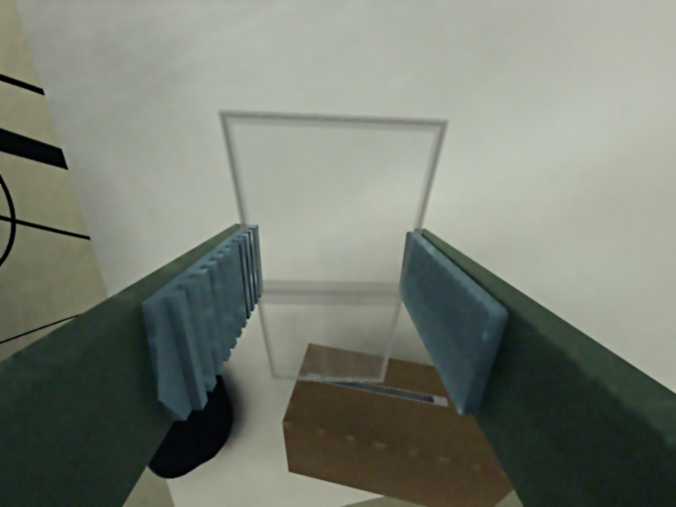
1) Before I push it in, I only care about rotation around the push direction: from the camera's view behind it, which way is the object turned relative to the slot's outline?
Counterclockwise

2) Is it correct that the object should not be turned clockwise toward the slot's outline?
No

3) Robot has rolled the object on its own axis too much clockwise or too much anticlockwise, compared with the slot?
anticlockwise

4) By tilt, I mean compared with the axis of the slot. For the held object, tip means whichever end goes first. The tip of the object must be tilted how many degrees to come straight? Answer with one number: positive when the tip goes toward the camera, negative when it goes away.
+2.3°

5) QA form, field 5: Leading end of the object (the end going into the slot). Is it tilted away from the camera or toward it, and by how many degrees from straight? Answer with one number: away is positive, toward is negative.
2.3°

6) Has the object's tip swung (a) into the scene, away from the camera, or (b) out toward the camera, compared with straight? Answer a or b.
a

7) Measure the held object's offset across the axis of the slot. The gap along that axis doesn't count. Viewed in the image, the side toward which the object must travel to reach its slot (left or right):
Right
